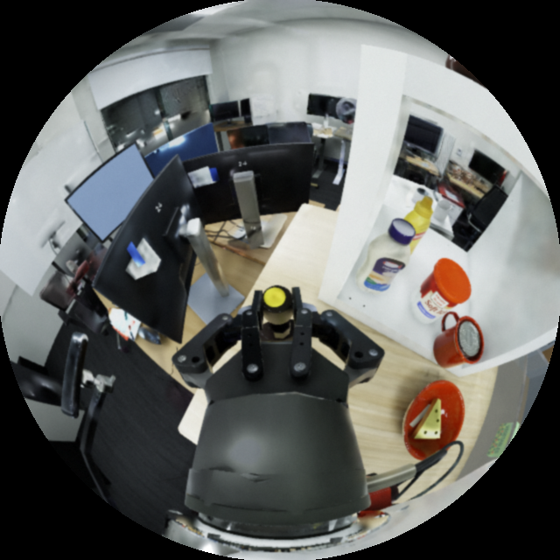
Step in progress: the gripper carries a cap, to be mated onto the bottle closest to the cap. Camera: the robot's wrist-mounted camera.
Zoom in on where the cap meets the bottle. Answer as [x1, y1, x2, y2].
[220, 260, 320, 360]
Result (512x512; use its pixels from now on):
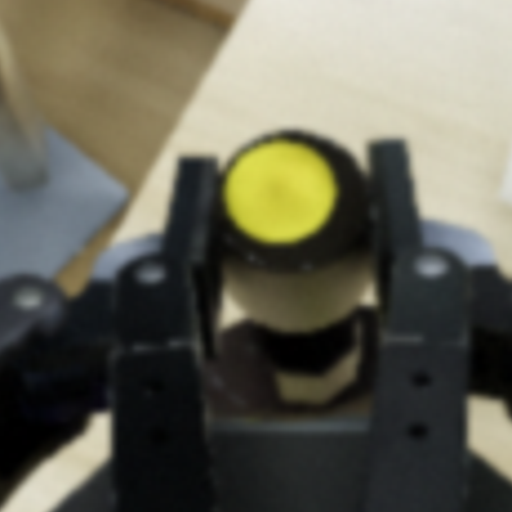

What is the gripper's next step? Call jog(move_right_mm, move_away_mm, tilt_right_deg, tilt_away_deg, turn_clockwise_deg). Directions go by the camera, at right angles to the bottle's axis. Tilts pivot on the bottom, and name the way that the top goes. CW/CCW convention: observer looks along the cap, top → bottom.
jog(-0.3, -3.2, 0, 1, 0)
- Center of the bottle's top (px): (304, 324)
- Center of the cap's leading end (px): (297, 255)
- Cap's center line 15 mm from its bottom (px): (294, 224)

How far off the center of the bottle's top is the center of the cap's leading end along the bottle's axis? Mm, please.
Hard to tell from this far: roughly 20 to 44 mm. A closer look would settle it.
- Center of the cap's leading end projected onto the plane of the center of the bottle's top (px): (303, 311)
